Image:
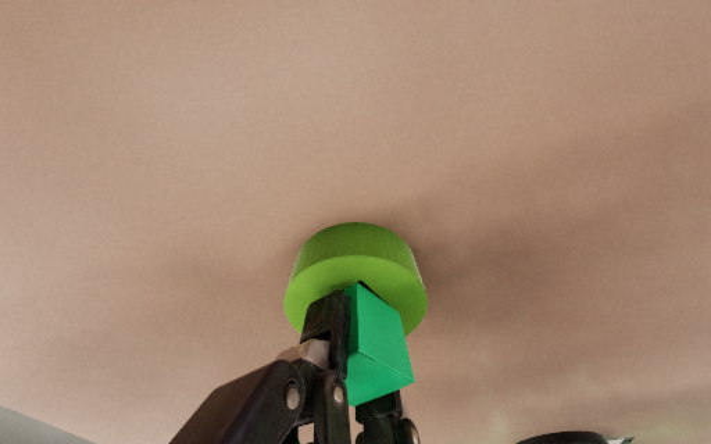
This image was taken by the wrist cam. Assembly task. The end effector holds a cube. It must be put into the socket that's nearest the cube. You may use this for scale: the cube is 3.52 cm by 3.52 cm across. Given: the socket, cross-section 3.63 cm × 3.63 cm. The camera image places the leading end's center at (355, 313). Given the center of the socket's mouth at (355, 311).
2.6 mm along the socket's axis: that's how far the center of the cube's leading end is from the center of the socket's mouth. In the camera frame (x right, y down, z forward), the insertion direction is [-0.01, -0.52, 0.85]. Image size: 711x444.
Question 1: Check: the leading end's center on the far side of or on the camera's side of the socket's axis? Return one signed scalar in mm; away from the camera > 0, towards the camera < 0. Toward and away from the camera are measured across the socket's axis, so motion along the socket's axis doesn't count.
-1.7

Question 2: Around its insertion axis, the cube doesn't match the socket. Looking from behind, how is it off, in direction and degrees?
Counter-clockwise by 5°

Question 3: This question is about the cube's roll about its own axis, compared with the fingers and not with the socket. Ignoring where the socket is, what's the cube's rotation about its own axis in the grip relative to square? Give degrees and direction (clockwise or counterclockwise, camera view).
7° counterclockwise

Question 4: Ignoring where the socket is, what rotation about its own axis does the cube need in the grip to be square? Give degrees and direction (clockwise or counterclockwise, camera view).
7° clockwise

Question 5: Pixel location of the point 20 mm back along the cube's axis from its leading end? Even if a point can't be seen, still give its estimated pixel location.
(357, 348)

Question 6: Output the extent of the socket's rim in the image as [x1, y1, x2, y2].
[311, 279, 399, 337]

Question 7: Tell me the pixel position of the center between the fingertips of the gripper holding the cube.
(351, 321)

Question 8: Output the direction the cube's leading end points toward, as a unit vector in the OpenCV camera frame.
[-0.03, -0.51, 0.86]

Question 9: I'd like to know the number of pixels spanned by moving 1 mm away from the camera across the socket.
1.1

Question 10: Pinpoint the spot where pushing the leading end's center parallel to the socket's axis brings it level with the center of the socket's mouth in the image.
(355, 309)

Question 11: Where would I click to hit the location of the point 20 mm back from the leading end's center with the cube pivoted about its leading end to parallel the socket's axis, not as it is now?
(356, 349)
